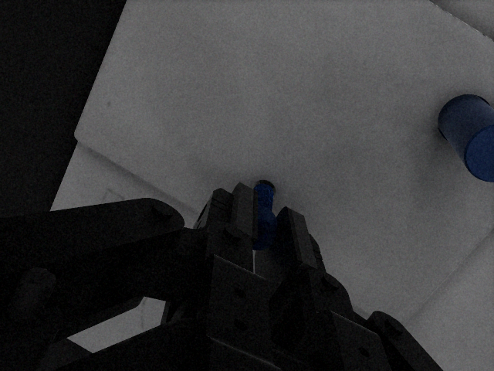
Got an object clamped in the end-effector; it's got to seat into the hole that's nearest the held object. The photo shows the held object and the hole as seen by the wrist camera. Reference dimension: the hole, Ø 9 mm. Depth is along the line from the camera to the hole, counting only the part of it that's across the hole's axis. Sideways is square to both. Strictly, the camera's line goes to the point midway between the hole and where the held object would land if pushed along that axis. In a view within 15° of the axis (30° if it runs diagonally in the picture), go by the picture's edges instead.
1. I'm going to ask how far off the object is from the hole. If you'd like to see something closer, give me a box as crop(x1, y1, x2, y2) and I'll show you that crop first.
crop(210, 140, 310, 240)
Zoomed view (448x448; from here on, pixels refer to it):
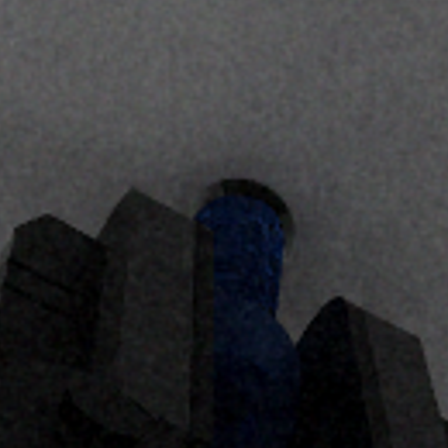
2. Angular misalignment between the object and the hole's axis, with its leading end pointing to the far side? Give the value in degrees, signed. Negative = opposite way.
-4
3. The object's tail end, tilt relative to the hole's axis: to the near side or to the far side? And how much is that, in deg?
far side, 4°
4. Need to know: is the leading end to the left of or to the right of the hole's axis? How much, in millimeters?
0 mm
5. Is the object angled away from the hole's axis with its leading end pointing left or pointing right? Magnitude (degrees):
left, 7°
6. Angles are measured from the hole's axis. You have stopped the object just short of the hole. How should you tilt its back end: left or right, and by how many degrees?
Left, 7°
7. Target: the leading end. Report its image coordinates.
(236, 237)
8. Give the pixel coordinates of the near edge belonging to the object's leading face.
(254, 197)
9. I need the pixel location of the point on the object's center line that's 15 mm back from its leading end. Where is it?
(222, 329)
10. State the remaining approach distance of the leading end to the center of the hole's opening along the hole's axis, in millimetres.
2 mm
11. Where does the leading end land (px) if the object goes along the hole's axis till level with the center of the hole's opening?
(239, 230)
